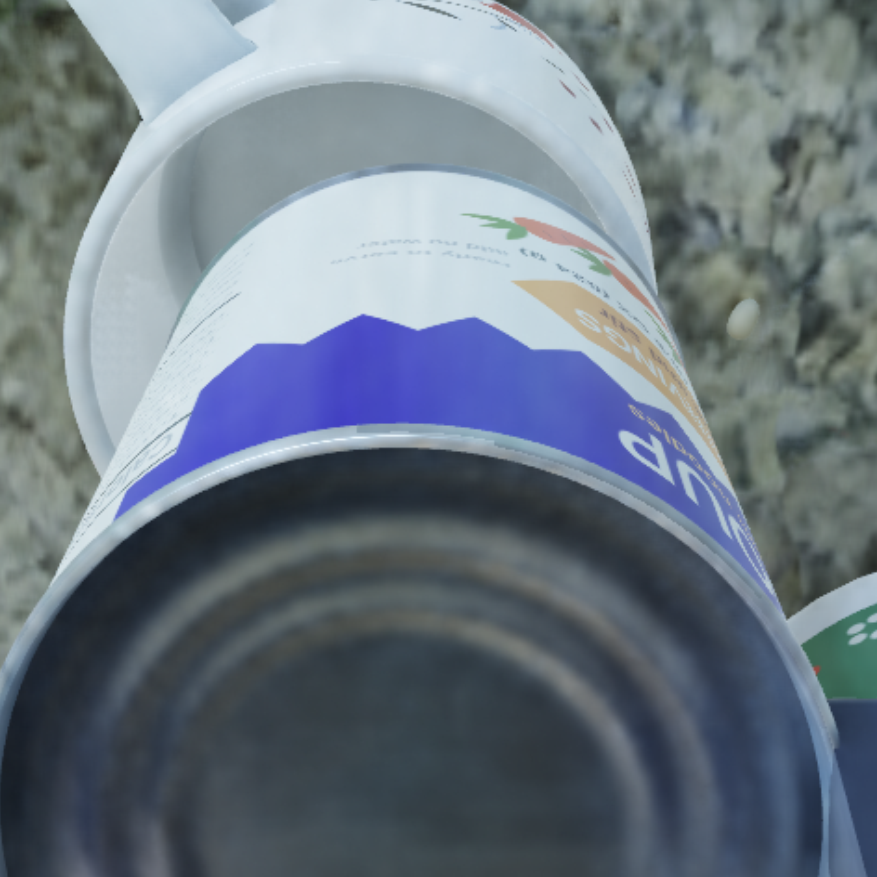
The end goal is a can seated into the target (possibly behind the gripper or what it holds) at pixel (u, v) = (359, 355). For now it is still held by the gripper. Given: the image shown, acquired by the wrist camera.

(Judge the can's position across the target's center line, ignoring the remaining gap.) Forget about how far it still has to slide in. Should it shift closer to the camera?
Yes
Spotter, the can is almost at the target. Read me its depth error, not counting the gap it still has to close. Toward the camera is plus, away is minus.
-4.8 mm
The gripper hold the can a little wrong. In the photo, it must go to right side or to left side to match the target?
Left side
